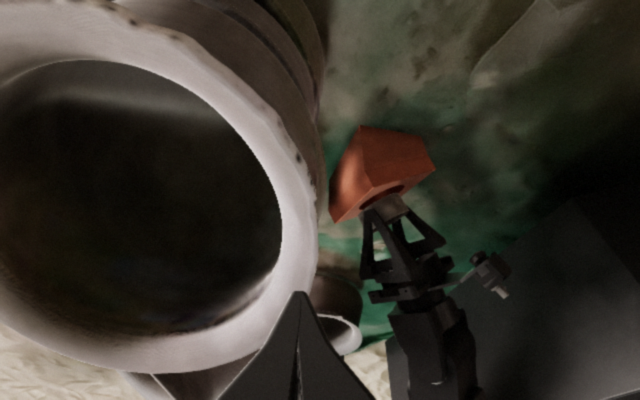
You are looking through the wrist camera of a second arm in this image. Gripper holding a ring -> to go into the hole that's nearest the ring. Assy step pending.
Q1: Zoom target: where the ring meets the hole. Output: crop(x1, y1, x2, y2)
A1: crop(340, 140, 450, 250)
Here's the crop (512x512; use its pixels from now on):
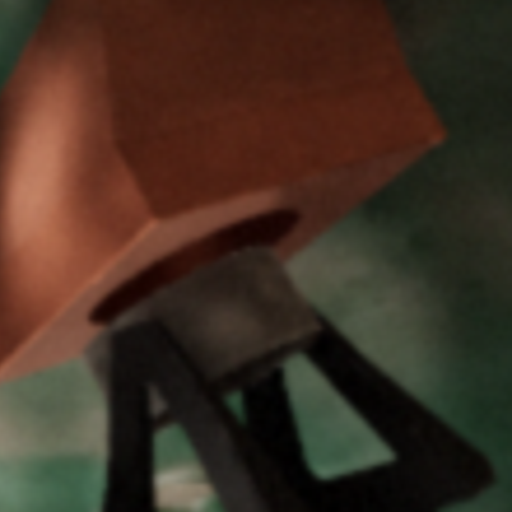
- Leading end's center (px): [175, 302]
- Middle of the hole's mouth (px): [194, 269]
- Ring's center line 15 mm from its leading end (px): [204, 350]
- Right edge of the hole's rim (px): [300, 214]
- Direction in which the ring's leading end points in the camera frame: [-0.46, -0.85, 0.26]
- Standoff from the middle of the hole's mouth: 5.7 mm
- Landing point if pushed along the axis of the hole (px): [165, 283]
